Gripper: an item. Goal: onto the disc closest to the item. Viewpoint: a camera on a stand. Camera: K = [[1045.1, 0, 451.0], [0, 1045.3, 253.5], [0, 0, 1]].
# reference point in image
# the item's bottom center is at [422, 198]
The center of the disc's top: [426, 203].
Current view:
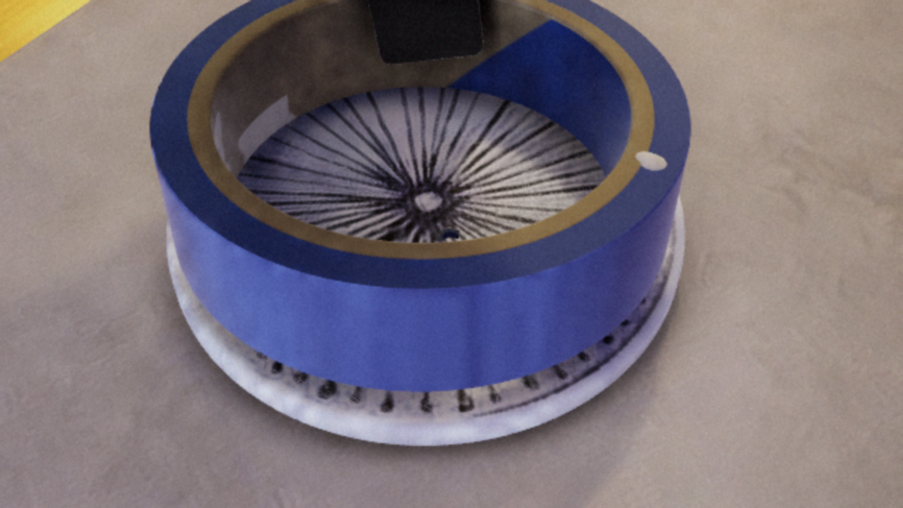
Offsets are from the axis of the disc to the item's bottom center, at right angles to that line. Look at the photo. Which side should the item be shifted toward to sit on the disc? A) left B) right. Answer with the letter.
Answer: B
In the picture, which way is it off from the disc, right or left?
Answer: left
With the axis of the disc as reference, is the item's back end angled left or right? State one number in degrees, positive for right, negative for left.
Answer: +1
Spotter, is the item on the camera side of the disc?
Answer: Yes
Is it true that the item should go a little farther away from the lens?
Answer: Yes
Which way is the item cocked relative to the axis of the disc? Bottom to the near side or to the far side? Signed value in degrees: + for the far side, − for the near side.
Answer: -6
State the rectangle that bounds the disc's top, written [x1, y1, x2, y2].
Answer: [165, 39, 684, 425]
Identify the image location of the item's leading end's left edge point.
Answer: [176, 200]
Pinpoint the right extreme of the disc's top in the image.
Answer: [683, 199]
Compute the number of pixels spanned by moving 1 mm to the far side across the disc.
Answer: 3.6
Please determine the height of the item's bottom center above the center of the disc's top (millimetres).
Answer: 6.6 mm
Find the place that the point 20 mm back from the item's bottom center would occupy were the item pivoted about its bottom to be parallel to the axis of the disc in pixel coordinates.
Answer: [421, 123]
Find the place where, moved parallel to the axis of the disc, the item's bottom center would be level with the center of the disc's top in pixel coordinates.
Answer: [423, 221]
